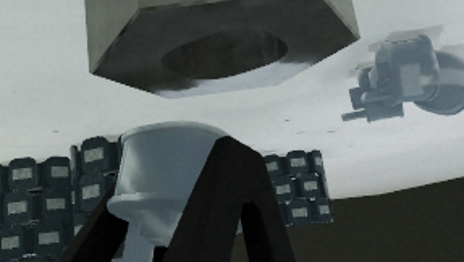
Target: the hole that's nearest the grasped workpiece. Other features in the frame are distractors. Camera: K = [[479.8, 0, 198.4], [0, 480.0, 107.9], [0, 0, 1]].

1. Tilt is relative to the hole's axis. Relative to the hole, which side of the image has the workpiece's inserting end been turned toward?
Right
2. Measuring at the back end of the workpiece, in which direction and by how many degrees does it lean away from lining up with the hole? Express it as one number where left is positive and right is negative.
+13°
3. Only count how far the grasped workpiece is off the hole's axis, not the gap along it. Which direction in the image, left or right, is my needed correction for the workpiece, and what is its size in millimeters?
Right, 14 mm
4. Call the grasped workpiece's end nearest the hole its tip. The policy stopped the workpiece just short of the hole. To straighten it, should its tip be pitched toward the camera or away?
Its tip should be pitched toward the camera.
